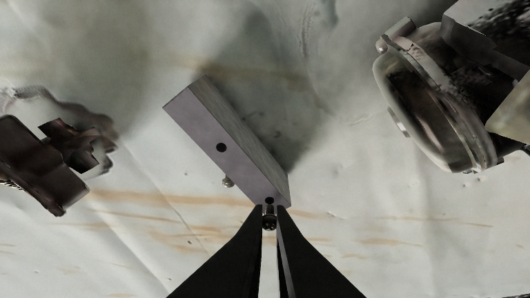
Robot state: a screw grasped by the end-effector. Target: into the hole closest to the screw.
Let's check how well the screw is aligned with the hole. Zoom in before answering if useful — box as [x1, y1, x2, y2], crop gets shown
[210, 160, 310, 260]
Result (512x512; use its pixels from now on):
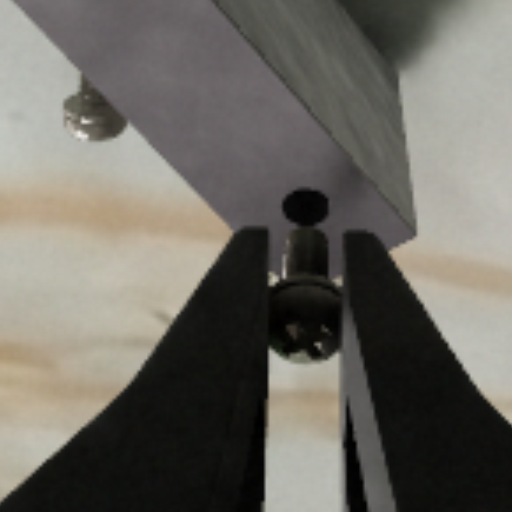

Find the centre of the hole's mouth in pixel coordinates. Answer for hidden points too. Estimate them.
(306, 207)

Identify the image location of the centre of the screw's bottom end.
(306, 241)

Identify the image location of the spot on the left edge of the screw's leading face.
(285, 240)

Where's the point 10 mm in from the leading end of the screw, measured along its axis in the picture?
(305, 307)

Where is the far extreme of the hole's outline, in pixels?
(306, 226)

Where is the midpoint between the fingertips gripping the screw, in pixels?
(305, 277)

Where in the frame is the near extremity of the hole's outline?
(306, 188)

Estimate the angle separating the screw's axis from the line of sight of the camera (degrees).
40

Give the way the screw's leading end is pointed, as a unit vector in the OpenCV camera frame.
[0.03, -0.43, 0.90]

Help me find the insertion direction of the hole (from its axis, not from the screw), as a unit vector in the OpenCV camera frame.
[0.02, -0.46, 0.89]

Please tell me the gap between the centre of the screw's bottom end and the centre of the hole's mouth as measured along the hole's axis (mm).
3.4

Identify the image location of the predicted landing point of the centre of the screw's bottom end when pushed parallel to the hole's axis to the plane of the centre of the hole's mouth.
(306, 220)

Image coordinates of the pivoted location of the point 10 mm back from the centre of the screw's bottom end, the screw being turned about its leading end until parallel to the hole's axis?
(306, 310)

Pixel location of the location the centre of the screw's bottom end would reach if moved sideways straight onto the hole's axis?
(306, 228)

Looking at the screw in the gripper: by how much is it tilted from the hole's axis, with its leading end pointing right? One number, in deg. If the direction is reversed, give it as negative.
1

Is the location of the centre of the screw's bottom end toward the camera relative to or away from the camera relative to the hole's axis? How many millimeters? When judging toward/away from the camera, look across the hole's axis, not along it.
1.8 mm away

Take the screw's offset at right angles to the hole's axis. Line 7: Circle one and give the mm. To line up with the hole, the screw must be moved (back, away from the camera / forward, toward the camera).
Forward, toward the camera, 1.8 mm
